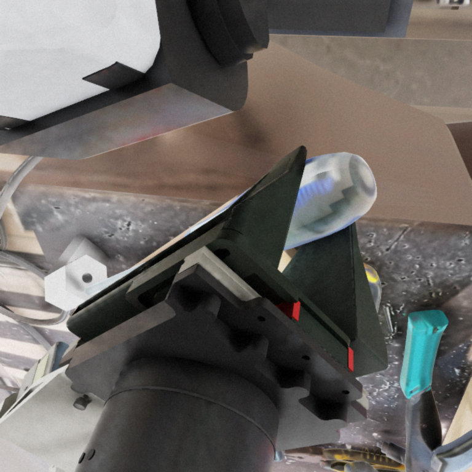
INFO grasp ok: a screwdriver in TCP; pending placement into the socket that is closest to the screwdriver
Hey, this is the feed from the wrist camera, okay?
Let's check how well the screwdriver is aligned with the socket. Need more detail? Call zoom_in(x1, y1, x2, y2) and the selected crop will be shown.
zoom_in(50, 260, 150, 360)
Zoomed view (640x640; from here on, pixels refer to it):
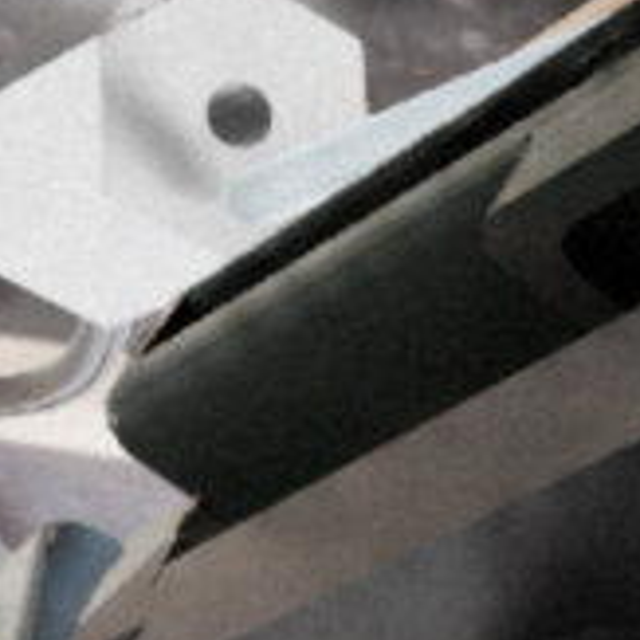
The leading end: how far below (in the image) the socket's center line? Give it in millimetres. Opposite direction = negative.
10.2
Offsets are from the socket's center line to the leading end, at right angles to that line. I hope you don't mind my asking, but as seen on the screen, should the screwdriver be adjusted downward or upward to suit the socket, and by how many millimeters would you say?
Upward, 10.2 mm
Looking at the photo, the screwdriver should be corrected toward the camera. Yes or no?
No
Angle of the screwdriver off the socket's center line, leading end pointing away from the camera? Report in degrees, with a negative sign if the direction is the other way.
0
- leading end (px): (249, 200)
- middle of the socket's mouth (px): (239, 115)
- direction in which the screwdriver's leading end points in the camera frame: [-0.68, 0.28, 0.67]
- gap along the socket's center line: 6.2 mm
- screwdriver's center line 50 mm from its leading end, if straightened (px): (444, 116)
